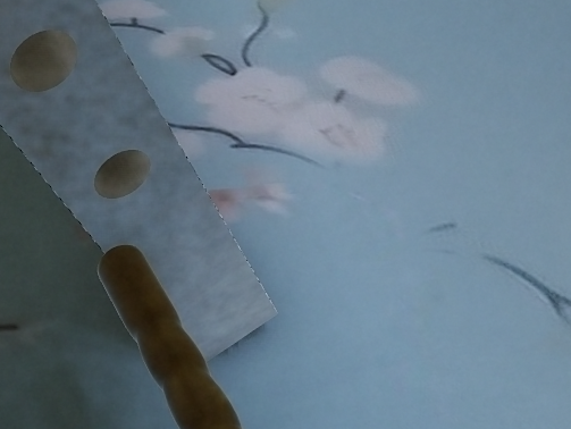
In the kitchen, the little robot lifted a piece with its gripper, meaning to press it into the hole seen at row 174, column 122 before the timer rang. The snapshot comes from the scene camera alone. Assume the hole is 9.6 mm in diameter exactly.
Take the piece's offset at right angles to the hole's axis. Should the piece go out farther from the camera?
No

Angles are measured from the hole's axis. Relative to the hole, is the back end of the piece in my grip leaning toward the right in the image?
No

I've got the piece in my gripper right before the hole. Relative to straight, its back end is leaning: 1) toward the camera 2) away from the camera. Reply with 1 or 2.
1

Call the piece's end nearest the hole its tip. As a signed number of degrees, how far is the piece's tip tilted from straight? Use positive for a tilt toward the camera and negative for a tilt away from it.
-13.4°

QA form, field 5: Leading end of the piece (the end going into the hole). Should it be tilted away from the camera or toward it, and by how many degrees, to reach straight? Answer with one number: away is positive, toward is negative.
-13.4°

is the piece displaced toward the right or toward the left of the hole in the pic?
toward the left

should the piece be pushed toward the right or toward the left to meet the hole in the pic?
toward the right
